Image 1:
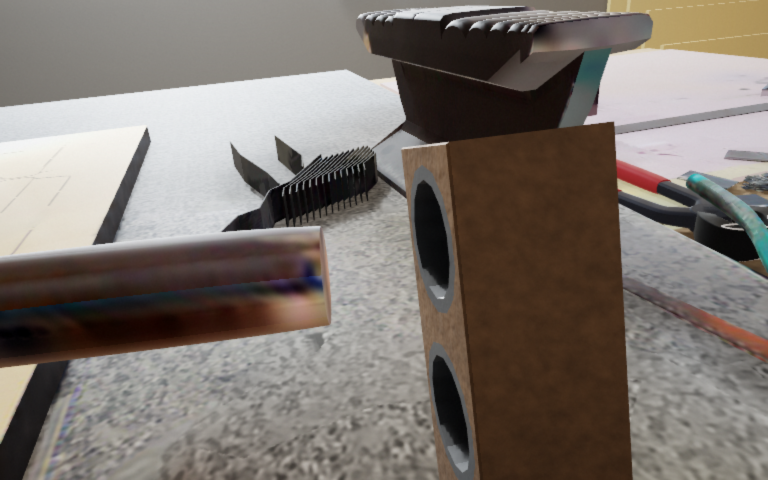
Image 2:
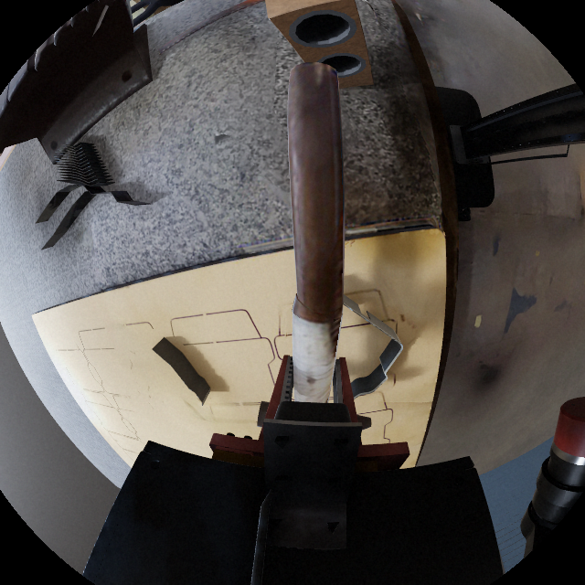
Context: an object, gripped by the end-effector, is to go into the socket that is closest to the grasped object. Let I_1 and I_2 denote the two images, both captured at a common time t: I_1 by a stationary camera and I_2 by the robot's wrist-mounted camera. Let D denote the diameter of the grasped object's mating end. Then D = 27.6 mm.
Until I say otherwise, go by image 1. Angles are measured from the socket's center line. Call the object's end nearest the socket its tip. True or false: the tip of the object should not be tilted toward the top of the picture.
False

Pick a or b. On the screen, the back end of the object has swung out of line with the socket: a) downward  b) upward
b

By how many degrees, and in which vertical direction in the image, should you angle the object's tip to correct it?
3° up

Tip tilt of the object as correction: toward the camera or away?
As correction, the tip should be tilted 6° away from the camera.

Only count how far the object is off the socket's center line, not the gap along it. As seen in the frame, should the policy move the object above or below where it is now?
Above

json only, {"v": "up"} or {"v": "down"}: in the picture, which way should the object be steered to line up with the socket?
{"v": "up"}

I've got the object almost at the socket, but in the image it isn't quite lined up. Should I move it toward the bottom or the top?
top

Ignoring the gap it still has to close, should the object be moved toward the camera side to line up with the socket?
Yes

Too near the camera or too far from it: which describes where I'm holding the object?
Too far from it.
